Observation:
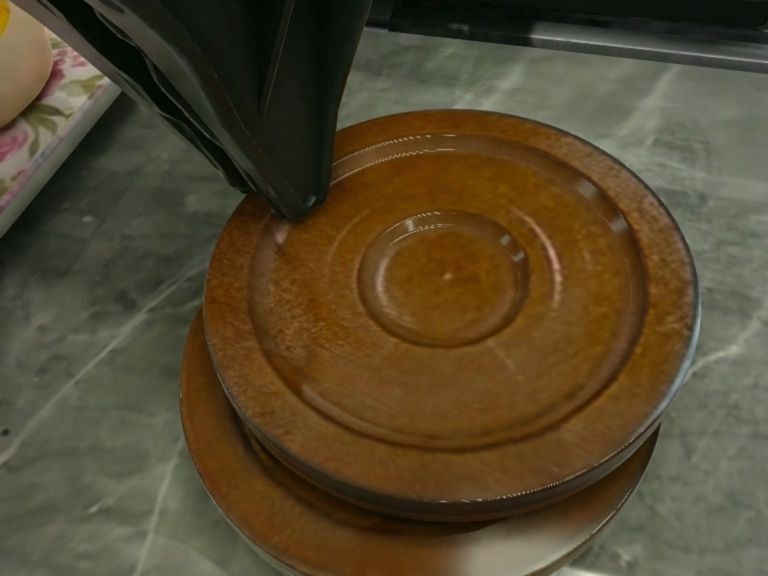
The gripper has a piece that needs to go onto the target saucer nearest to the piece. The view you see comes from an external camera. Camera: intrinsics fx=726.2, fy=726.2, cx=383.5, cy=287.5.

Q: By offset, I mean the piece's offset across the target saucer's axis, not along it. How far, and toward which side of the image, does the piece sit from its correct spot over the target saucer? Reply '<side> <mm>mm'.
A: right 7.2mm
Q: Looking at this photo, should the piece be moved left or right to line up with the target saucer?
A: It should be moved left.
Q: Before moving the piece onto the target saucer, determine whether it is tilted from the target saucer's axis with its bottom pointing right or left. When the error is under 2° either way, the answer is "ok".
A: ok
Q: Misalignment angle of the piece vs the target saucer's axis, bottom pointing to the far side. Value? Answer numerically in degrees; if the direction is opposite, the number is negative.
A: 0
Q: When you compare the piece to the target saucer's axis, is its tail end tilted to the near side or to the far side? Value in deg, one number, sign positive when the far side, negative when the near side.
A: 0
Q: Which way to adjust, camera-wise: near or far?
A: Near.
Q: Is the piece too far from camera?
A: Yes
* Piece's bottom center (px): (444, 296)
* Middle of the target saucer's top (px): (416, 347)
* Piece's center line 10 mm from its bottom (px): (444, 270)
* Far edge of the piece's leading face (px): (438, 140)
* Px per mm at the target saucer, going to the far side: 3.6
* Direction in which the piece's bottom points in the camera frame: [0.07, 0.60, 0.80]
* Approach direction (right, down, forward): [0.07, 0.60, 0.80]
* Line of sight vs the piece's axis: 36°
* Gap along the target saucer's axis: 2.4 mm
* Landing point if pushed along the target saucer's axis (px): (444, 301)
